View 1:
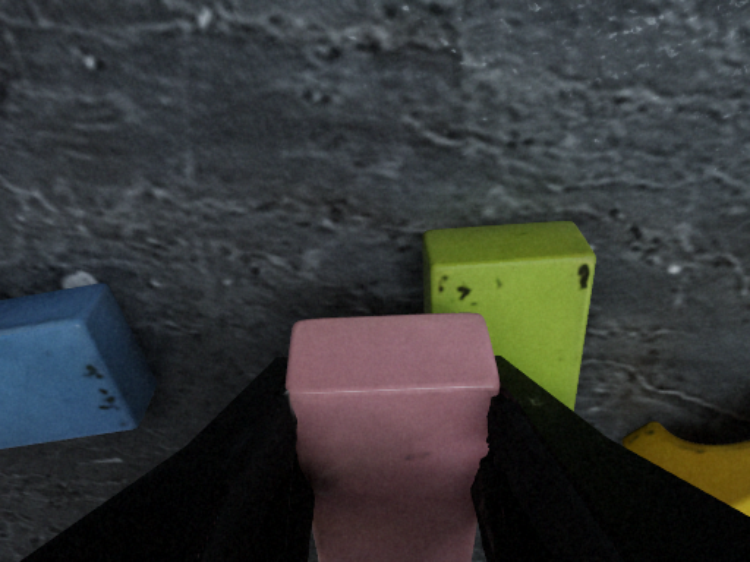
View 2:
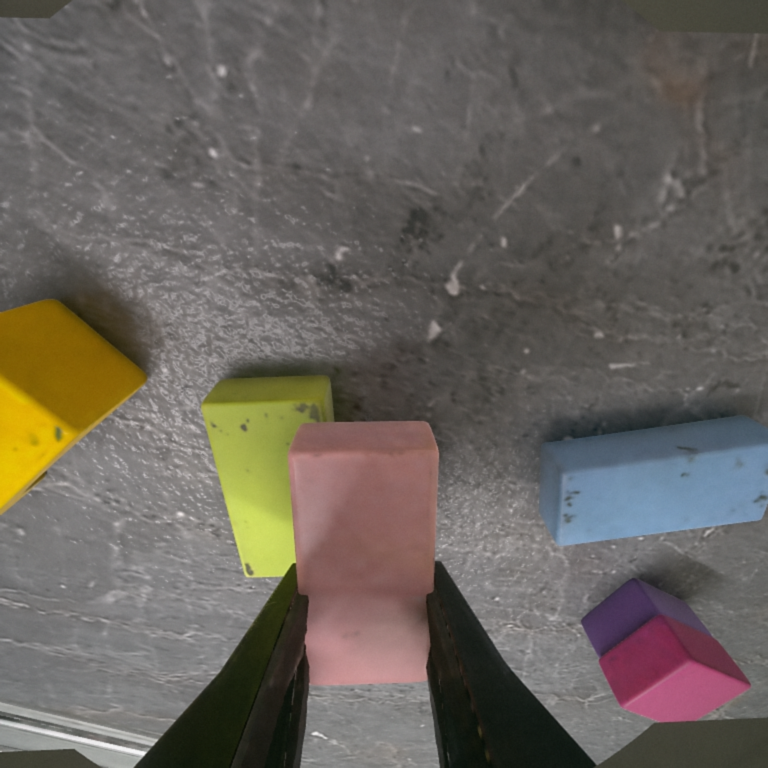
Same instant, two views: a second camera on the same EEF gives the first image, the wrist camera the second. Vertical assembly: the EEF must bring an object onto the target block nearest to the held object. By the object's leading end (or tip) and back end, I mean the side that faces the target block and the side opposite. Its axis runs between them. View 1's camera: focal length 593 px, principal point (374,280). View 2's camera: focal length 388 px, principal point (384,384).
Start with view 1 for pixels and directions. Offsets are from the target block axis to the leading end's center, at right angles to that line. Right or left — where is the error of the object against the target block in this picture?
Left
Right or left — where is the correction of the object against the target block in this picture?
Right
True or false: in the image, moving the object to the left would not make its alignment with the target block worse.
False
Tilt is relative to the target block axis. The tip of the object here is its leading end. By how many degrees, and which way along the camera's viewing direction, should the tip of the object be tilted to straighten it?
9° away from the camera
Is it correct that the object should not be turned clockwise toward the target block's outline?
Yes
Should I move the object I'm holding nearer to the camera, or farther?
I should move it farther.
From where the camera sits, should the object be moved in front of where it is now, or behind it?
behind
